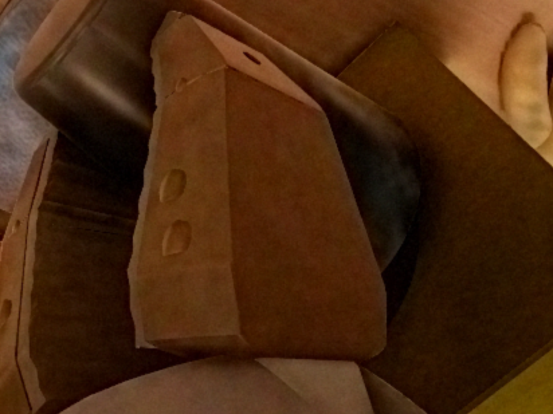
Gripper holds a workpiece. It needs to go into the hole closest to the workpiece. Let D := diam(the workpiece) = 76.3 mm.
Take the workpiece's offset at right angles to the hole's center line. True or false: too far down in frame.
False

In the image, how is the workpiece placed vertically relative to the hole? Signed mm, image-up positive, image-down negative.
+14.3 mm

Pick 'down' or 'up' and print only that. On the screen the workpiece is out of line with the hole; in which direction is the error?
up

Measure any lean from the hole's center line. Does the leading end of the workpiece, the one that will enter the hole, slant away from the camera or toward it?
toward

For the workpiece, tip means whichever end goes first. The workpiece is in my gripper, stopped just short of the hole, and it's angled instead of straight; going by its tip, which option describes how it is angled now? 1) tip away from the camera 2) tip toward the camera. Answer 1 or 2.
2

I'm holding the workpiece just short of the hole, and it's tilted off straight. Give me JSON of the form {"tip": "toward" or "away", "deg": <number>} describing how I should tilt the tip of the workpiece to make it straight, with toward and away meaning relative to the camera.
{"tip": "away", "deg": 4.9}
